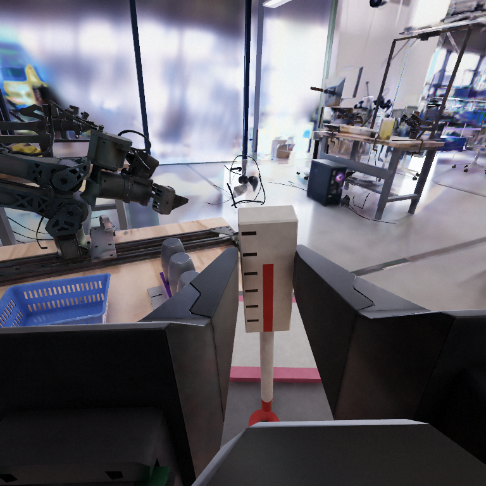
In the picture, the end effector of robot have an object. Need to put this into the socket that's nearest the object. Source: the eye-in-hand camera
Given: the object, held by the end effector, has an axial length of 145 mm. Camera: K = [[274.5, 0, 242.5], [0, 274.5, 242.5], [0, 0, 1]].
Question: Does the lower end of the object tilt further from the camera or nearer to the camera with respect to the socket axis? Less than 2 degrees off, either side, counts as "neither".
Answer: further
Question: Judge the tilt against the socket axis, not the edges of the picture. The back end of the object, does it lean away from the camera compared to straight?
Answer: No
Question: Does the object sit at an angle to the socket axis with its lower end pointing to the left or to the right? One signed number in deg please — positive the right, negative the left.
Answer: 3.5
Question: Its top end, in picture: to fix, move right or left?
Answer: right
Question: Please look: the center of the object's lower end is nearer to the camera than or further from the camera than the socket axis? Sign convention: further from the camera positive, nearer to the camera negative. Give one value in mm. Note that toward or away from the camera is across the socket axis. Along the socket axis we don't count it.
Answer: -0.4
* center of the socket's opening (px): (264, 425)
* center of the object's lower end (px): (266, 409)
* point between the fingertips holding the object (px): (265, 260)
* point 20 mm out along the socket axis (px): (267, 407)
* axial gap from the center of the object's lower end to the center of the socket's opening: 18.8 mm
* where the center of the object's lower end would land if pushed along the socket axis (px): (264, 425)
